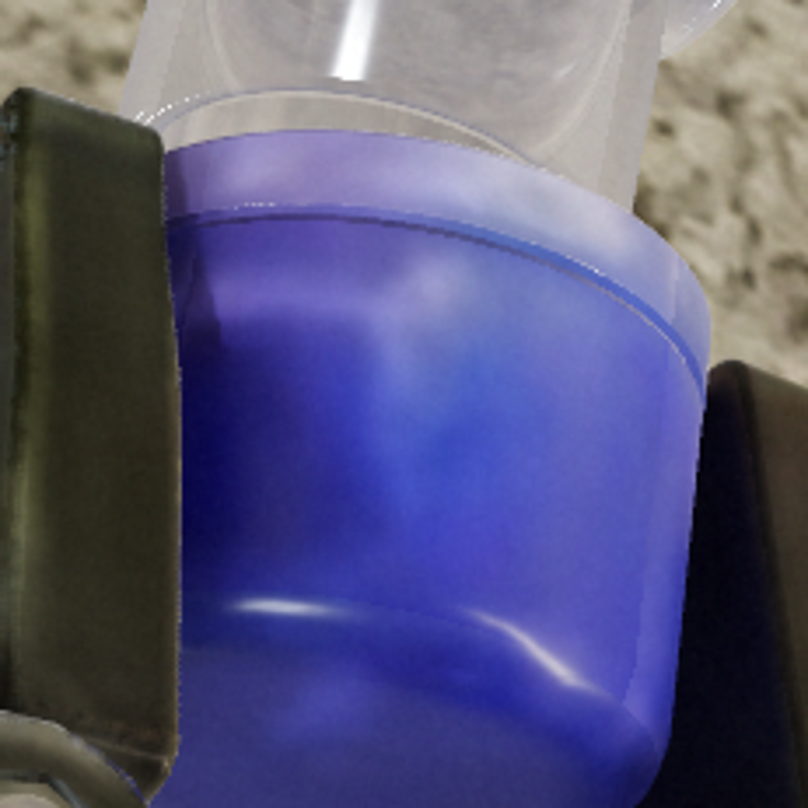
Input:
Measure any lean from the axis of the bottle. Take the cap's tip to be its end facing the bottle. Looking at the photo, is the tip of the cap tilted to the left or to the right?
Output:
To the left.

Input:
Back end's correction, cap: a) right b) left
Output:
b

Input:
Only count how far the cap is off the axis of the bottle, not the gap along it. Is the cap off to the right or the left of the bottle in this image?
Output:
The right

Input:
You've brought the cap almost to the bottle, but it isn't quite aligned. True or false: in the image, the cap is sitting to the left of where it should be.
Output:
False

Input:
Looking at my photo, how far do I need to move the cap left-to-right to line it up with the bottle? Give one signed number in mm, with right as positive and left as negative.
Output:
-1.8 mm
